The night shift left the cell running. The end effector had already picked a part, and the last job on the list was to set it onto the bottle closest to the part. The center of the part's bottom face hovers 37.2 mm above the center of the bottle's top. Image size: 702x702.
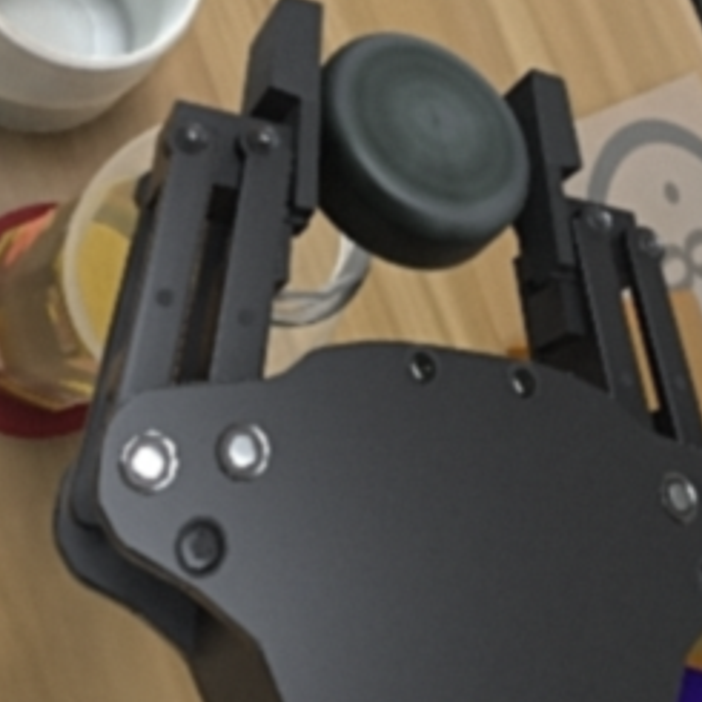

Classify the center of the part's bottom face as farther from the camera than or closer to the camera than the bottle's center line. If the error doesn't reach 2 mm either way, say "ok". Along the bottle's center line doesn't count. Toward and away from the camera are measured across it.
ok
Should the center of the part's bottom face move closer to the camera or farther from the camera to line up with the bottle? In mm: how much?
farther, 0.9 mm
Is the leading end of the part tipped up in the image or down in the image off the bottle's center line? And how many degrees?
down, 16.8 deg
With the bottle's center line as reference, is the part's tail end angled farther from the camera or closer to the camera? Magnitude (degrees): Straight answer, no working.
farther, 7.2 deg
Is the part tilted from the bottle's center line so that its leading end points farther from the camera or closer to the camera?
closer
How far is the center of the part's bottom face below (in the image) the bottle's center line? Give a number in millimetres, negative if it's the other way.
-2.9
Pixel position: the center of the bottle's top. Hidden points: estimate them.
(309, 212)
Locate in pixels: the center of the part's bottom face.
(397, 161)
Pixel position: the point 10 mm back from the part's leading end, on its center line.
(427, 130)
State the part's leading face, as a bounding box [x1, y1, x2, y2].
[289, 64, 497, 272]
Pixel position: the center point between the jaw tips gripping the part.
(411, 71)
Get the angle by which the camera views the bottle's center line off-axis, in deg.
29.2 deg
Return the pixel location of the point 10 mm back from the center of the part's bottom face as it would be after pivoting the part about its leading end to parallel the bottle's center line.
(430, 147)
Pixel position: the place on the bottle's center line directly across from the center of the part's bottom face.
(407, 175)
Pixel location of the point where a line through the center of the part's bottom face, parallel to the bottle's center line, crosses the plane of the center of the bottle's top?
(301, 201)
